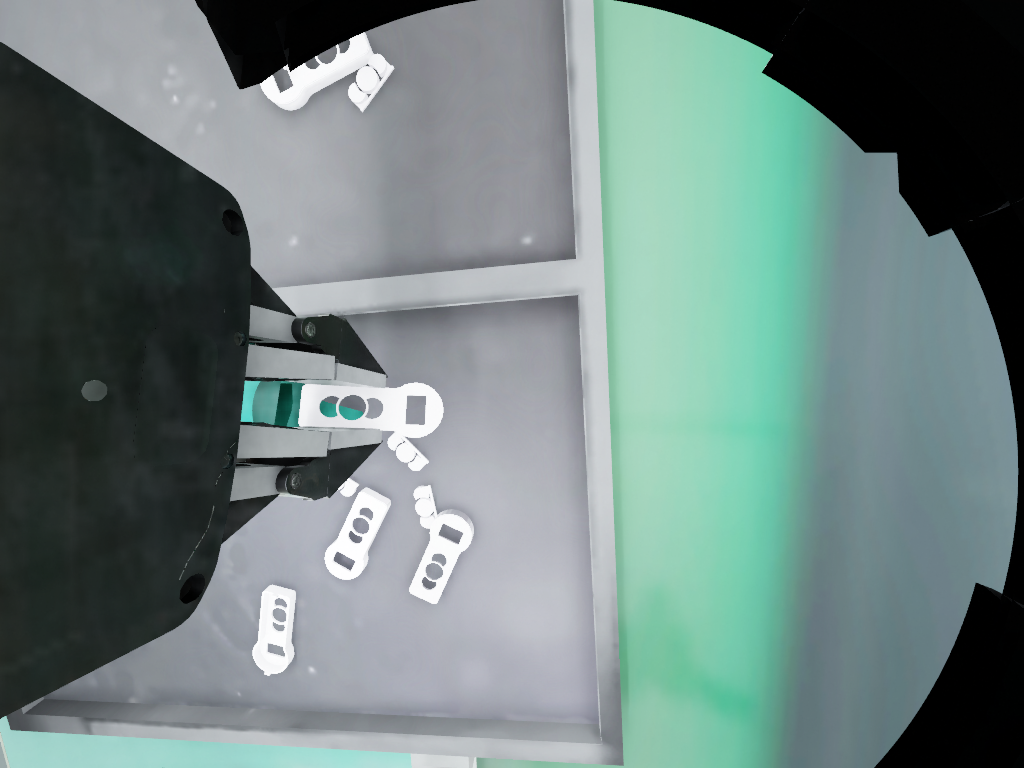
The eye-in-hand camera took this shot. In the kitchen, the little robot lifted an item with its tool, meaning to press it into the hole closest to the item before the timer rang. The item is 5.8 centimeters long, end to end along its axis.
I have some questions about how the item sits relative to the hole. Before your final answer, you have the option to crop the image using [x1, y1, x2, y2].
[270, 300, 490, 520]
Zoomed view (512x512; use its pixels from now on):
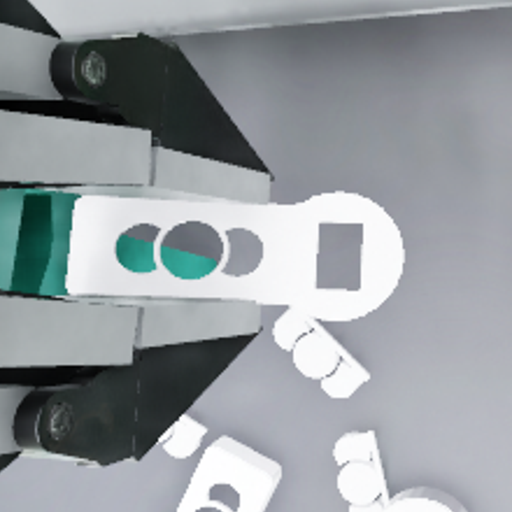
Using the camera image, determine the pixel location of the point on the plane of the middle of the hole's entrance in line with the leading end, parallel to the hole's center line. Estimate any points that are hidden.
(59, 246)
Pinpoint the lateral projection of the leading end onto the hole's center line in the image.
(51, 247)
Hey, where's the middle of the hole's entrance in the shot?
(34, 246)
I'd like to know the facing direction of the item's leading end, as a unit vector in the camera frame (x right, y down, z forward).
[-0.96, -0.06, -0.26]
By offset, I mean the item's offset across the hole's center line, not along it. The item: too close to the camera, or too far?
Too far
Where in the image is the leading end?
(75, 247)
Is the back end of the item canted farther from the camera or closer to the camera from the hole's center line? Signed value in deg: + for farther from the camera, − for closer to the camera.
+22
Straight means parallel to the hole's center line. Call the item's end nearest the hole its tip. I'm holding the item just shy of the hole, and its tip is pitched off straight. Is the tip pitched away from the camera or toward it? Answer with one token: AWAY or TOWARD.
TOWARD
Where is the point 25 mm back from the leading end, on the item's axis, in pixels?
(223, 252)
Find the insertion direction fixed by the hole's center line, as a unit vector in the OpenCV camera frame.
[-0.99, -0.04, 0.12]
